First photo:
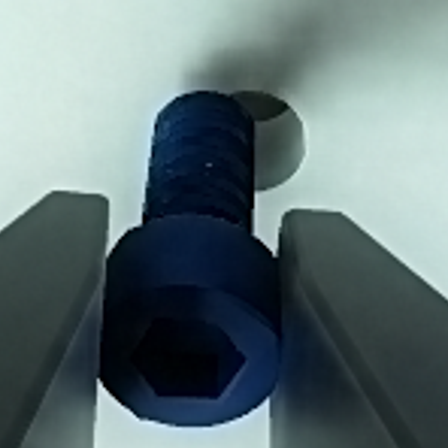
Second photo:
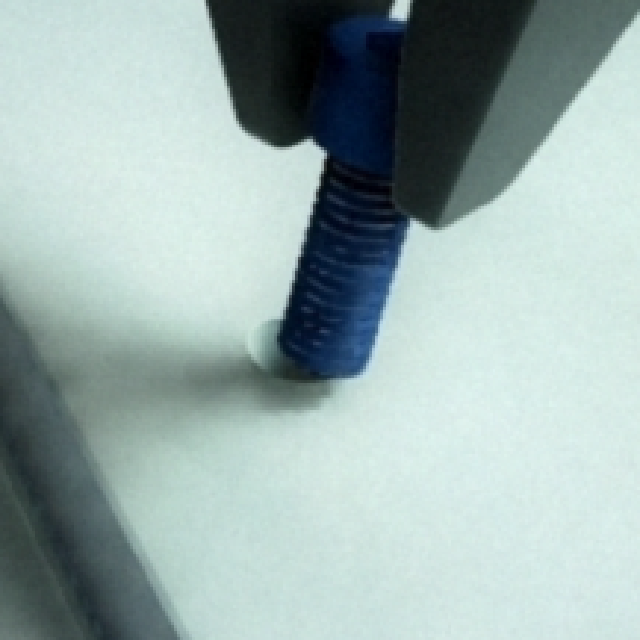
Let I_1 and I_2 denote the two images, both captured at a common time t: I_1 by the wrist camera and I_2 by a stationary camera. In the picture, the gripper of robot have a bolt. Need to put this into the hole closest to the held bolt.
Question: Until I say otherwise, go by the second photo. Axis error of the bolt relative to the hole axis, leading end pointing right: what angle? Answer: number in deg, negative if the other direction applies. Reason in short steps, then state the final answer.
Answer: Leading end at [322, 353]
20 mm back along its center line: [380, 146]
If it were straight, that would be at [361, 156]
The difference has a component of 17.2 px right
At about 12.68 px/mm, that's 17.2 / 12.68 = 1.4 mm
Its rear end leans asin(1.4 / 20) = 4° that way, so its leading end points left
Answer: -4

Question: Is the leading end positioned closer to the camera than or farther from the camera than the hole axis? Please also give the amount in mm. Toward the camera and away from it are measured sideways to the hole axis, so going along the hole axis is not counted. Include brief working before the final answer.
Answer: The second photo: leading end at [322, 353], hole at [299, 348]
The first photo: leading end at [204, 129], hole at [250, 142]
Let g be the gap along the axis, d the offset away from the second photo's camera, and s the offset to the right in the second photo
s ≈ 2.0 mm
In the second photo it looks -0.1 mm out along the axis: 0.79 g + 0.62 d - 0.01 s = -0.1
In the first photo it looks -3.7 mm across the axis (right is positive): 0.49 d - 0.87 s = -3.7
Solving: g = 3.0 mm, d = -4.0 mm
Answer: closer, 4.0 mm

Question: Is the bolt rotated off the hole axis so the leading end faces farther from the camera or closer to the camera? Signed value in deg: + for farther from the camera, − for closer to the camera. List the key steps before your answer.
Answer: Leading end at [322, 353]
20 mm back along its center line: [380, 146]
If it were straight, that would be at [361, 156]
The difference has a component of 15.5 px farther from the camera
At about 6.7 px/mm, that's 15.5 / 6.7 = 2.3 mm
Its rear end leans asin(2.3 / 20) = 7° that way, so its leading end points closer to the camera
Answer: -7
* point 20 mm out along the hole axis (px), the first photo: [247, 261]
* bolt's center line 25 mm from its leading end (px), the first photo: [189, 328]
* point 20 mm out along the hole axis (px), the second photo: [335, 156]
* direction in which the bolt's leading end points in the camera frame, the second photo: [-0.21, 0.80, 0.56]
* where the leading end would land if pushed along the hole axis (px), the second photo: [316, 379]
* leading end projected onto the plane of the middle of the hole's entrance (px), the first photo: [206, 114]
